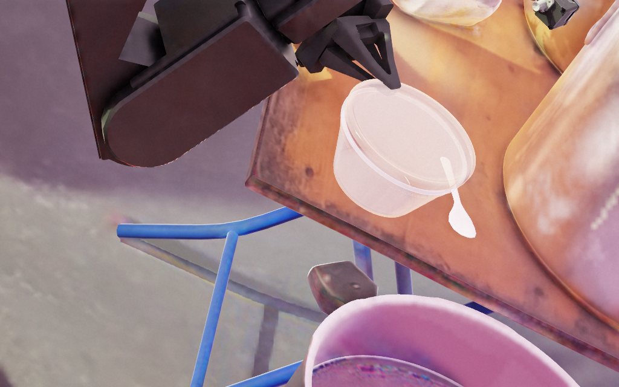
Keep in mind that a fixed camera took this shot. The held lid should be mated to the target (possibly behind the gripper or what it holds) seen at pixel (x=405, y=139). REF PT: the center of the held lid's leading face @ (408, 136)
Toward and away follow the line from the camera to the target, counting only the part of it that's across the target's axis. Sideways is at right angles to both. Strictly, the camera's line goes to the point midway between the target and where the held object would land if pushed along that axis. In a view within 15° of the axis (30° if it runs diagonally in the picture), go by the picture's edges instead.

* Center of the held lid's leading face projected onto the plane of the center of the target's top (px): (407, 138)
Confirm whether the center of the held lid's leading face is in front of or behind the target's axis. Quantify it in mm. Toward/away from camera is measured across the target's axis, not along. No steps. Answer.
2.2 mm behind
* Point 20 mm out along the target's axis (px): (415, 125)
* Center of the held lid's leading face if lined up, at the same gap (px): (407, 136)
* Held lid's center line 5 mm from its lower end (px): (411, 133)
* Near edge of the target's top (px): (381, 172)
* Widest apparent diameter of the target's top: 144 px
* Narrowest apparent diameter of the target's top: 79 px
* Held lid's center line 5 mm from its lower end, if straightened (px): (411, 133)
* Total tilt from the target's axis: 0°
